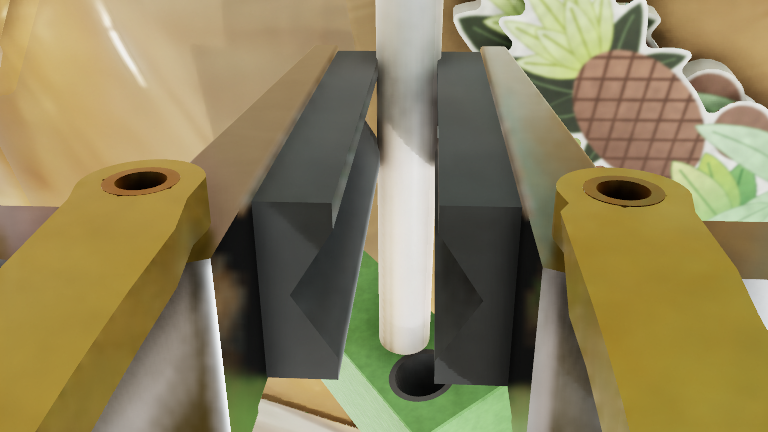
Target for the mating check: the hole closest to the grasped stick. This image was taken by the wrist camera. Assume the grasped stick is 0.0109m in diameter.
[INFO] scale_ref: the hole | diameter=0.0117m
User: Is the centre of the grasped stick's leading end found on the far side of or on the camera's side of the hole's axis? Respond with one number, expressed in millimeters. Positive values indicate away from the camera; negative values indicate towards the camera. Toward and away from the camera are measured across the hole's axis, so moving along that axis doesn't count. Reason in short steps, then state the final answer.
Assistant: Leading end at (404, 338), hole at (422, 374)
Gap along the axis ≈ 1.6 mm
Pushed straight in, it lands at (405, 343)
Its miss has a component of 33.8 px away from the camera
Scale that way ≈ 3.37 px/mm
Offset = 33.8 / 3.37 = 10.0 mm
So: 10.0
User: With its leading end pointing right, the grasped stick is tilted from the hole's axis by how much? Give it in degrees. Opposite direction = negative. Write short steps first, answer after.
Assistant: Leading end at (404, 338)
50 mm back along its center line: (407, 137)
If it were straight, that would be at (350, 144)
The difference has a component of 56.7 px right
At about 5.51 px/mm, that's 56.7 / 5.51 = 10.3 mm
Its back end leans asin(10.3 / 50) = 12° that way, so its leading end points left
So: -12
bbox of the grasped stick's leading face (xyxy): [379, 321, 429, 356]
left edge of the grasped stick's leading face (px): (379, 341)
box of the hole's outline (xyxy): [395, 353, 450, 396]
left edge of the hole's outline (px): (395, 381)
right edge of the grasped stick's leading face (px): (428, 335)
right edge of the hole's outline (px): (449, 367)
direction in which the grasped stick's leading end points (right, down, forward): [0.00, 0.83, 0.56]
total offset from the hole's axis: 10.2 mm
